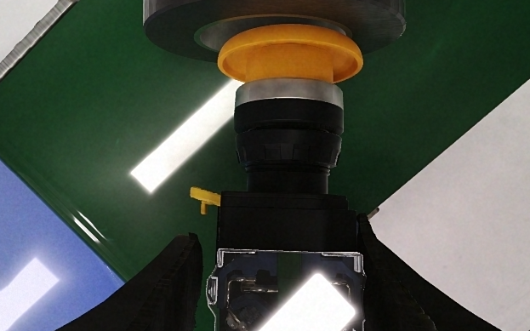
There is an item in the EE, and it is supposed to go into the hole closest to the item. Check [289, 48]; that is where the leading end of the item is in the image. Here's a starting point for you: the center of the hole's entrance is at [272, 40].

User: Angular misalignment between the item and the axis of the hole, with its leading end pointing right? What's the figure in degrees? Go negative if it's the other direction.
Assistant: 1

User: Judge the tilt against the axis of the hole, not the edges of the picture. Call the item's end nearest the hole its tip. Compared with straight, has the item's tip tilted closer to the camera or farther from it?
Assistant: Farther from the camera.

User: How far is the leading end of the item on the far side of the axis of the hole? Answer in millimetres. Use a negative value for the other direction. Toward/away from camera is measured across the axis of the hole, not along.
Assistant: 0.7

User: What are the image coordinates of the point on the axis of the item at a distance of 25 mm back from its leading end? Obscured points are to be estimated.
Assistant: [287, 139]

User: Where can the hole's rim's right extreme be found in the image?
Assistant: [345, 38]

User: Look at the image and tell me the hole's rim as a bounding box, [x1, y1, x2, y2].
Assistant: [199, 16, 345, 56]

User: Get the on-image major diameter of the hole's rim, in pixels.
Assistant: 146

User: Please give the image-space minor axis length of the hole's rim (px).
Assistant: 40

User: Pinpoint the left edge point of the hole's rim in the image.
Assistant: [201, 41]

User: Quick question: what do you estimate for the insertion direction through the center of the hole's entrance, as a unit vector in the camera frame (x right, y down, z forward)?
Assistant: [0.00, -1.00, 0.06]

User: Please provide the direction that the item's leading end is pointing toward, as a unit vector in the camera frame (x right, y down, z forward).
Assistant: [0.03, -0.98, 0.20]

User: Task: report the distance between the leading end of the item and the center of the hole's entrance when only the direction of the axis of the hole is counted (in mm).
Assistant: 2.1

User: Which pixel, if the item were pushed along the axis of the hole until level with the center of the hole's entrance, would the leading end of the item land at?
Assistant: [289, 40]

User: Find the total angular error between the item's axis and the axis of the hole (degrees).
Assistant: 8
